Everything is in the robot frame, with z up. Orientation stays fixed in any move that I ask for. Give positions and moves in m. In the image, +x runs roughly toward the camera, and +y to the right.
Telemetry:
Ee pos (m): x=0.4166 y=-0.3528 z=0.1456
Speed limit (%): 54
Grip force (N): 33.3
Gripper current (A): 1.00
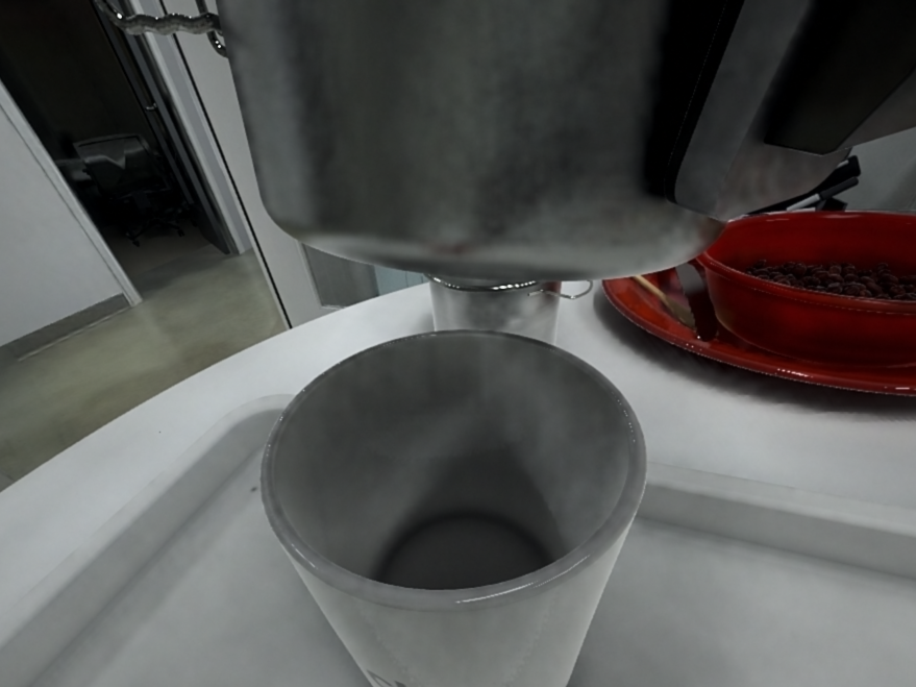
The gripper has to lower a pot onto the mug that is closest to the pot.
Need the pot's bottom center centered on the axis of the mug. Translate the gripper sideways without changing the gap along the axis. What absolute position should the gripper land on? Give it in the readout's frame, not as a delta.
x=0.4452 y=-0.3636 z=0.1456
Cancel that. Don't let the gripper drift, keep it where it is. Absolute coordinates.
x=0.4166 y=-0.3528 z=0.1456
